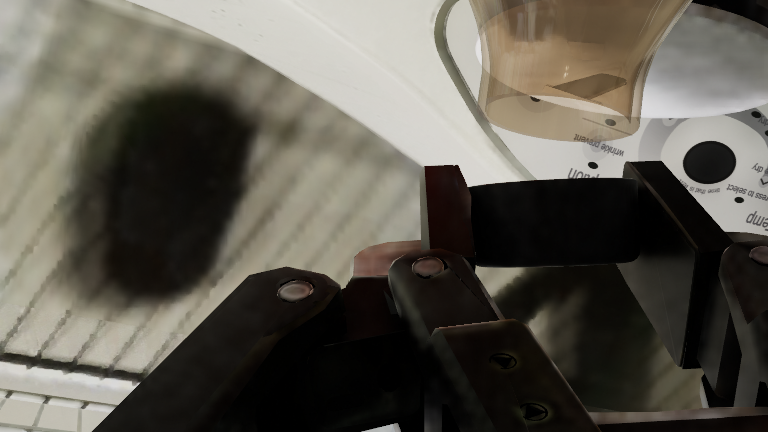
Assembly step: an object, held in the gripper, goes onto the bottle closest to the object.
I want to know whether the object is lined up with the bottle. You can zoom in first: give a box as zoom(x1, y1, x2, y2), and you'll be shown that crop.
zoom(430, 10, 750, 330)
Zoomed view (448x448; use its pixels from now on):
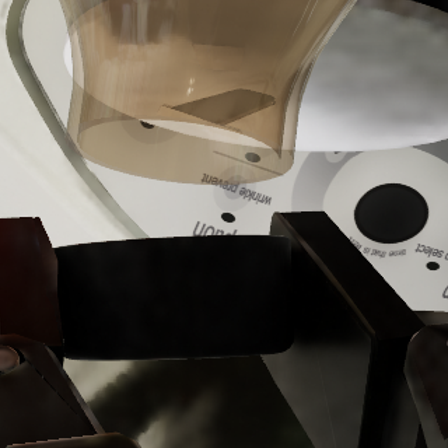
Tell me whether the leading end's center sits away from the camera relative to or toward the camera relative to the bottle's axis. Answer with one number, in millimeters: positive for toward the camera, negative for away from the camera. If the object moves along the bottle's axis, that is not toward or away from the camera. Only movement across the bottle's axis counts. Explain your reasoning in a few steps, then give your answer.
Leading end at (166, 243), bottle at (177, 153)
Gap along the axis ≈ 7.6 mm
Pushed straight on, it lands at (175, 185)
Its miss has a component of 31.7 px away from the camera
Scale that way ≈ 2.26 px/mm
Offset = 31.7 / 2.26 = 14.0 mm
=> -14.0
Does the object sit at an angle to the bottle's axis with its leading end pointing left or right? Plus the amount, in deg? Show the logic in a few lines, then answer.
Leading end at (166, 243)
10 mm back along its center line: (170, 323)
If it were straight, that would be at (155, 321)
The difference has a component of 15.5 px right
At about 8.15 px/mm, that's 15.5 / 8.15 = 1.9 mm
Its rear end leans asin(1.9 / 10) = 11° that way, so its leading end points left
=> left, 11 degrees
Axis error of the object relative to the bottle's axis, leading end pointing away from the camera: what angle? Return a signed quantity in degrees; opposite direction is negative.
-9
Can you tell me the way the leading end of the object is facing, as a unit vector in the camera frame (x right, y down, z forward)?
[-0.04, -1.00, 0.03]
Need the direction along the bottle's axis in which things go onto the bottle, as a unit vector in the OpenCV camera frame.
[0.18, -0.97, 0.15]
